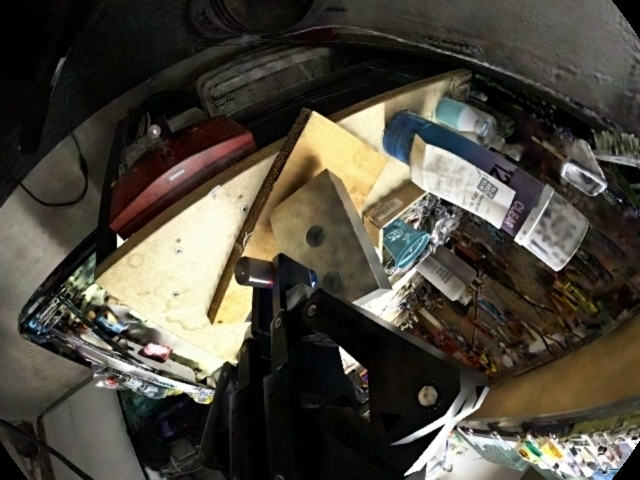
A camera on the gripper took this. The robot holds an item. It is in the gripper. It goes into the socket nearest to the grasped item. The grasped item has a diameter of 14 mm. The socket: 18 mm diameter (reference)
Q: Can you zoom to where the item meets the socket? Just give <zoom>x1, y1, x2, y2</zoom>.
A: <zoom>220, 210, 370, 360</zoom>
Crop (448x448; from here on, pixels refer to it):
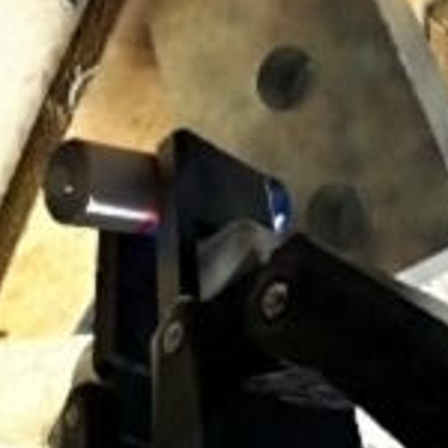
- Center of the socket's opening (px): (336, 218)
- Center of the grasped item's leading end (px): (265, 210)
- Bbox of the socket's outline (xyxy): [305, 181, 368, 255]
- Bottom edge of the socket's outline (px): (331, 255)
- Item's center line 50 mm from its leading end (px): (59, 180)
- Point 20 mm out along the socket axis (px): (288, 212)
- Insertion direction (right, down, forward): [0.56, 0.20, 0.80]
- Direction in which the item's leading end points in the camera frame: [0.61, 0.20, 0.76]
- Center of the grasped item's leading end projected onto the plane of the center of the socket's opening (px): (353, 220)
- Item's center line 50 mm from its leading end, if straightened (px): (72, 183)
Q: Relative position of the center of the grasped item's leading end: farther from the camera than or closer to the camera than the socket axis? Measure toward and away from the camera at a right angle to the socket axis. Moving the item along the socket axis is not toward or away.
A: Closer
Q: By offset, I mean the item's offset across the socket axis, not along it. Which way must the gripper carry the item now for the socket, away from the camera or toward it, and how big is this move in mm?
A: Away from the camera, 5.0 mm.
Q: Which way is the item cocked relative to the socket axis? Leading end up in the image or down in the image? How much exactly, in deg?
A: 0 deg
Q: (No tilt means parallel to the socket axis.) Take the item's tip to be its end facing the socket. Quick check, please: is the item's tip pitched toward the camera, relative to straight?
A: Yes
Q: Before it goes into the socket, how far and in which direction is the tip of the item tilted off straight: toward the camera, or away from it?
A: 4° toward the camera
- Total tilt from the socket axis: 4 deg
